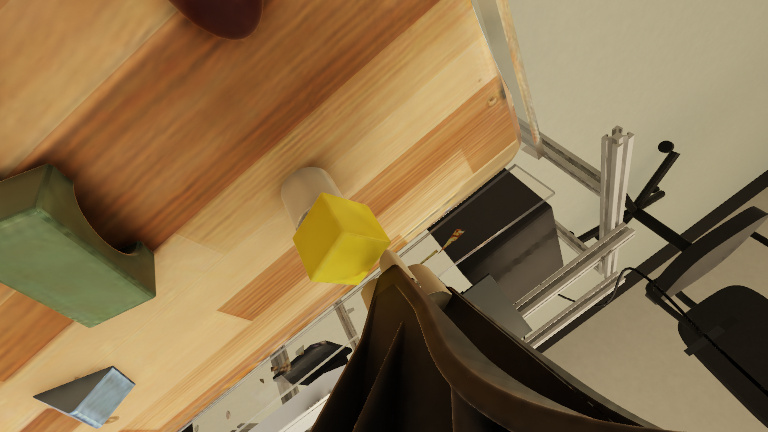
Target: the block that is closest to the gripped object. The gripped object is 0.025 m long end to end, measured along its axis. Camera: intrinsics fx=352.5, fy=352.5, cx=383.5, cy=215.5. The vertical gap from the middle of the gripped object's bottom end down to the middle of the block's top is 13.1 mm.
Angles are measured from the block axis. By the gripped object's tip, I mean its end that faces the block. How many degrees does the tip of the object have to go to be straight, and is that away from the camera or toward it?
27°, toward the camera
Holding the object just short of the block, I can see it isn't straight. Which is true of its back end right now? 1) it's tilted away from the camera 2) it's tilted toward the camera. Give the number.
2
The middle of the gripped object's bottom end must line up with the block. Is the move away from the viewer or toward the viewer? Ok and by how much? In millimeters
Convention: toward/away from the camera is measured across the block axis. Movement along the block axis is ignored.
Toward, 10 mm
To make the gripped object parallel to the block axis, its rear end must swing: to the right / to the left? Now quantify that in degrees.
Right, 1°
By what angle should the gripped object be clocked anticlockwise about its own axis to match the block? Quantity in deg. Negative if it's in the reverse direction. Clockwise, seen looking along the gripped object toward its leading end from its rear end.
+2
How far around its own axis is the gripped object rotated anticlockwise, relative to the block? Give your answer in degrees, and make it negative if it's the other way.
-2
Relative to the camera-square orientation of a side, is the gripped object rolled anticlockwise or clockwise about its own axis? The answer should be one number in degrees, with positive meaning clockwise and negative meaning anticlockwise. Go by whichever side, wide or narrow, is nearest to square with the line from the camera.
-31
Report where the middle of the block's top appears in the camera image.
(352, 262)
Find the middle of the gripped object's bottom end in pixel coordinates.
(395, 280)
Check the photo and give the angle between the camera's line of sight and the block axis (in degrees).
54°
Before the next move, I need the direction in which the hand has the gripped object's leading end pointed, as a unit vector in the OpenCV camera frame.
[-0.27, -0.30, 0.92]
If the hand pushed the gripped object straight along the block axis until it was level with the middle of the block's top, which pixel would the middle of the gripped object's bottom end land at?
(382, 259)
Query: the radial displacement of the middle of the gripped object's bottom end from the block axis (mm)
16 mm
